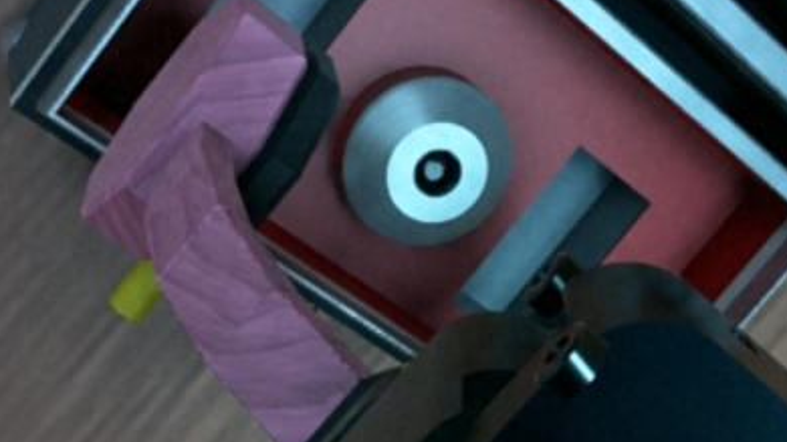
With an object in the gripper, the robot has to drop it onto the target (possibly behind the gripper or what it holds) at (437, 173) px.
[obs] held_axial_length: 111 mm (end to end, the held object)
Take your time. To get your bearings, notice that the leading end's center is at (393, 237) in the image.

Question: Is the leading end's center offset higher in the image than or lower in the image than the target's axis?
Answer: Lower

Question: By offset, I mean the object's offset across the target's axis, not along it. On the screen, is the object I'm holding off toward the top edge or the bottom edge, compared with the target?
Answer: bottom

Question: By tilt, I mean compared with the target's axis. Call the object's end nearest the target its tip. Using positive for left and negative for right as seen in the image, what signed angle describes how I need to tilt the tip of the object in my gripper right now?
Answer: 8°

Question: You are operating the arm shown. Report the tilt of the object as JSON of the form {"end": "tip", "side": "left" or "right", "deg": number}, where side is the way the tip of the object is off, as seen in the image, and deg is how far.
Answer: {"end": "tip", "side": "right", "deg": 8}

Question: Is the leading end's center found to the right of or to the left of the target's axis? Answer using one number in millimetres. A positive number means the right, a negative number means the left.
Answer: -16.4

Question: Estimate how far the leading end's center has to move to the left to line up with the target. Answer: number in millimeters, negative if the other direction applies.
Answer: -16.4

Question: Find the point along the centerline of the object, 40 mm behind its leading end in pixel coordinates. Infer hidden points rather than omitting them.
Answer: (417, 322)

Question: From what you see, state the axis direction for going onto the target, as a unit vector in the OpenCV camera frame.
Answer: [-0.27, -0.42, 0.86]

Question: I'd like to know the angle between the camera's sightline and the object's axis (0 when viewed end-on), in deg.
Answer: 22 deg

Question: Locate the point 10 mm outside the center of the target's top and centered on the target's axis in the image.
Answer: (450, 189)

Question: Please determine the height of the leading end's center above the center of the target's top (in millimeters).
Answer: 26.8 mm

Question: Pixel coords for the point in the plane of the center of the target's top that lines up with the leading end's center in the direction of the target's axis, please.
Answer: (362, 191)

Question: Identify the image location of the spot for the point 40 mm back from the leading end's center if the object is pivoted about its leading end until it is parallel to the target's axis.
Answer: (450, 322)
